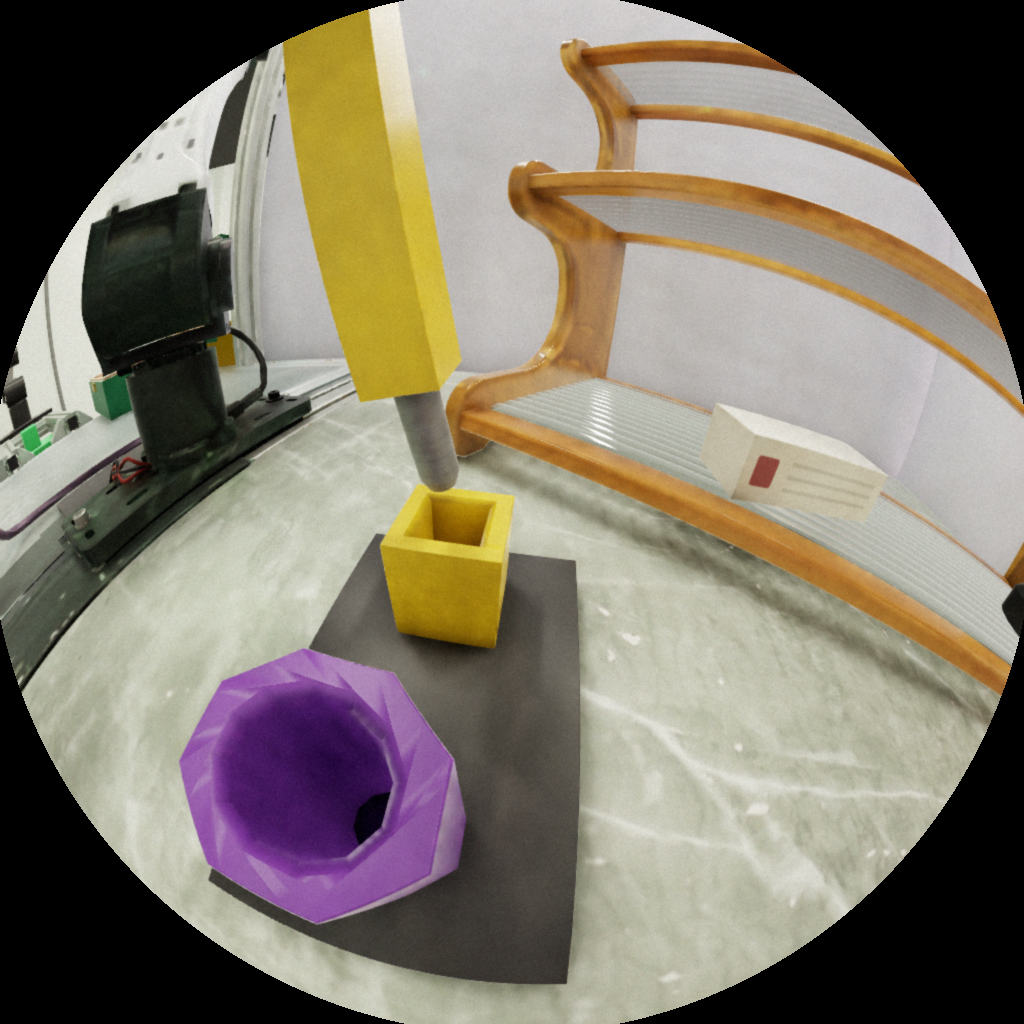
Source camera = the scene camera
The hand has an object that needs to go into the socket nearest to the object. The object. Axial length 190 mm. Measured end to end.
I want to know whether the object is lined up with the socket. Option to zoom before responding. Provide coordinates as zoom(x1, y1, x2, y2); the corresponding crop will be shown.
zoom(260, 310, 600, 650)
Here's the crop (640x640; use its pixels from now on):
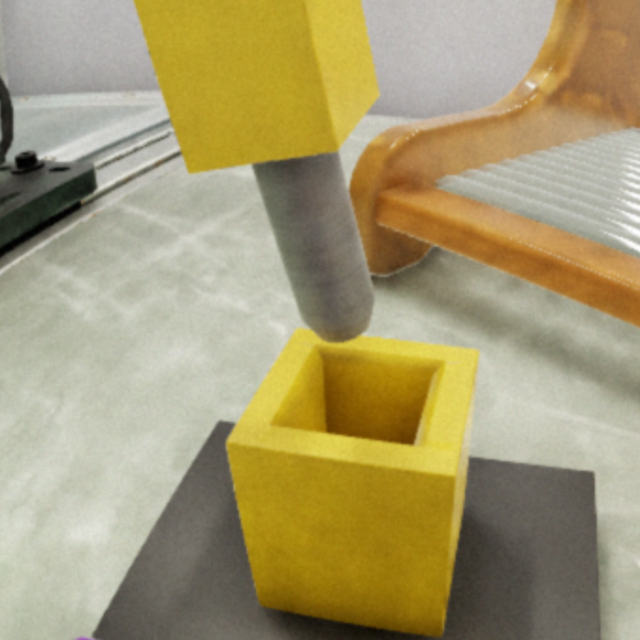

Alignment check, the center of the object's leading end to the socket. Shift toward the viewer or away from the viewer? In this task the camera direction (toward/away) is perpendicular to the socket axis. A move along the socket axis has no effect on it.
Away

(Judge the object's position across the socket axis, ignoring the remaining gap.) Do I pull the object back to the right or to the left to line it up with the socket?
right

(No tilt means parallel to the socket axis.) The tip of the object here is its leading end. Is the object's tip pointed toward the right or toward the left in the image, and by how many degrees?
Toward the right, 13°

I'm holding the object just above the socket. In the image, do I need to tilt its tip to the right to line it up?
No

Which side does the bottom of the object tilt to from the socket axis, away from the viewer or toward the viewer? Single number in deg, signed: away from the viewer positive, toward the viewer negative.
5

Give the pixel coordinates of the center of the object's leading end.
(344, 328)

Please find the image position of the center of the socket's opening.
(363, 390)

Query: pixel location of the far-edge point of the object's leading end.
(344, 310)

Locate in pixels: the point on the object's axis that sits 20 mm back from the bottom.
(293, 152)

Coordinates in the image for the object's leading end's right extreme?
(375, 321)

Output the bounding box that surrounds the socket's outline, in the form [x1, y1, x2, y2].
[275, 346, 441, 443]

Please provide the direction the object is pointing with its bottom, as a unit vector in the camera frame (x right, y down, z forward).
[0.13, 0.75, 0.65]

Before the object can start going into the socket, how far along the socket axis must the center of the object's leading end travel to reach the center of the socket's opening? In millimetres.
12 mm

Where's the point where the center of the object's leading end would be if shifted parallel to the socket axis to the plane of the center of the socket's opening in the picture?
(346, 418)
